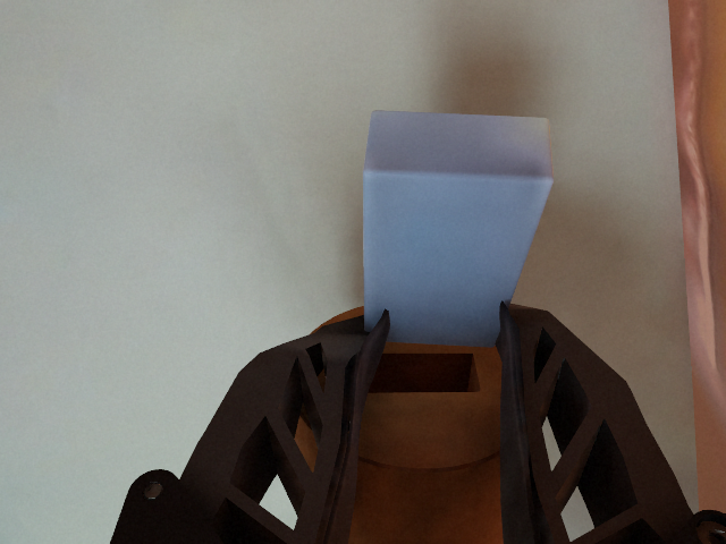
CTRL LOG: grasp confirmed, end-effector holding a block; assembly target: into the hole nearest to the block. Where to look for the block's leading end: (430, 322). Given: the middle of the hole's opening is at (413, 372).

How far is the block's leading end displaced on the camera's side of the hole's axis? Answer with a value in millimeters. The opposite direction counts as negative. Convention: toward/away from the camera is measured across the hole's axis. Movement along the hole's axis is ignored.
-2.9
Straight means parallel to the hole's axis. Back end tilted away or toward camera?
toward
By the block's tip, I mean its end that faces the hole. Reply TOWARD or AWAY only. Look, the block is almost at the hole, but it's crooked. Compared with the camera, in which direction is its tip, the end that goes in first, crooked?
AWAY
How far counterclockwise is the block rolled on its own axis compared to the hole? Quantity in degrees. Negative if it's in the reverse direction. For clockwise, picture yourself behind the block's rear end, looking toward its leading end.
-6
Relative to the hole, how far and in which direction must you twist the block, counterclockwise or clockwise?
Twist it 6° counterclockwise.
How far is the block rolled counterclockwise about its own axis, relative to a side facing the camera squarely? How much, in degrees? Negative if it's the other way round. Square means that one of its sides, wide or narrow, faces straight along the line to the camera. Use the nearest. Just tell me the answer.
7
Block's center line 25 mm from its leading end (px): (440, 259)
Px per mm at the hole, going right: 4.4
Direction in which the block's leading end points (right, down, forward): [0.01, 0.55, 0.84]
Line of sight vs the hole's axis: 49 degrees
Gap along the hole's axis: 12.5 mm
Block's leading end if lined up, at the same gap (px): (417, 329)
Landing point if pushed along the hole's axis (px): (426, 365)
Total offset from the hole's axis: 4.0 mm
